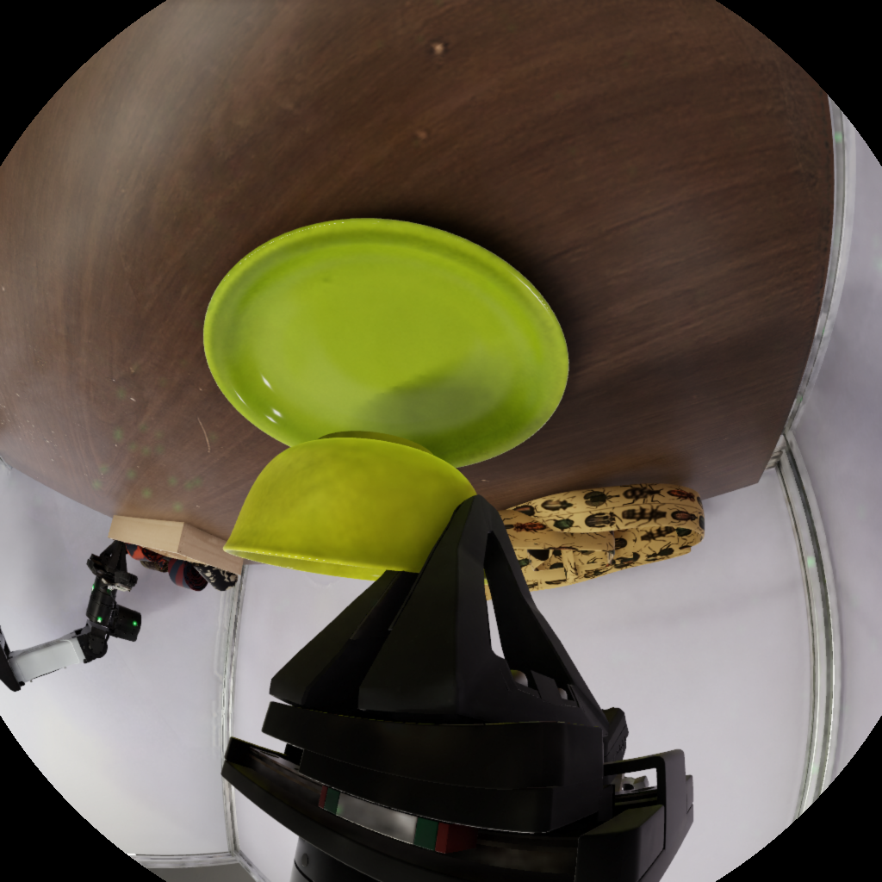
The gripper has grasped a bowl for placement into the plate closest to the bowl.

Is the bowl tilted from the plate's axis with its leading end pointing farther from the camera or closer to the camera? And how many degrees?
5 degrees closer
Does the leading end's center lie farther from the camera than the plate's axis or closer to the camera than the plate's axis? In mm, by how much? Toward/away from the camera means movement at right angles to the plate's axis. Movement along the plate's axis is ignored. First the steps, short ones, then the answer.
Leading end at (373, 459), plate at (378, 394)
Gap along the axis ≈ 17.6 mm
Pushed straight in, it lands at (378, 425)
Its miss has a component of 30.8 px farther from the camera
Scale that way ≈ 1.27 px/mm
Offset = 30.8 / 1.27 = 24.3 mm
Answer: 24.3 mm farther
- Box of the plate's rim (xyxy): [213, 234, 556, 469]
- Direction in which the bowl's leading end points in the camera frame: [0.05, -0.91, 0.42]
